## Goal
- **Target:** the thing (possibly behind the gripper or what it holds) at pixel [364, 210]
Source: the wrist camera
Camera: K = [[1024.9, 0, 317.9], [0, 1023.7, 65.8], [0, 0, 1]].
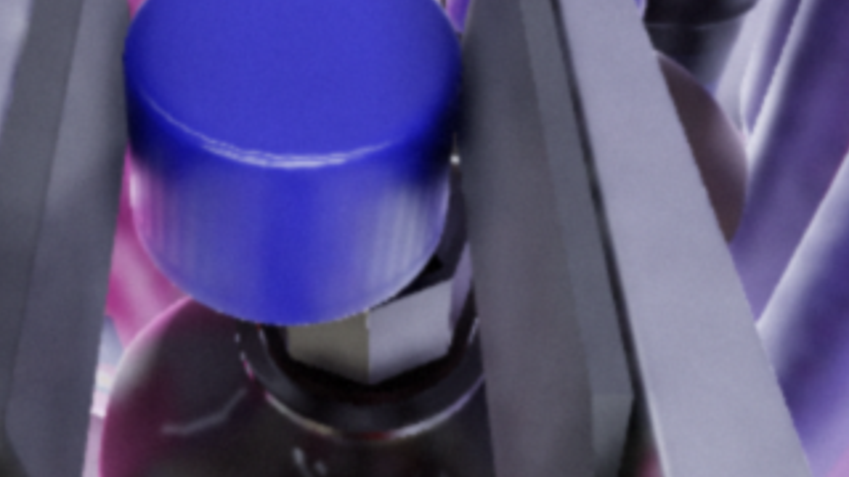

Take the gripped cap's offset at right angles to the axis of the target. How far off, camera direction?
5.3 mm too close to the camera.
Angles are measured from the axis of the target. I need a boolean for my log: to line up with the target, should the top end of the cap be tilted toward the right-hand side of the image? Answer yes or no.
no
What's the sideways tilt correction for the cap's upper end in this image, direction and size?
Left, 5°
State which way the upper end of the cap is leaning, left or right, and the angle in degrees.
Right, 5 degrees
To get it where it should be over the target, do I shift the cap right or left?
right
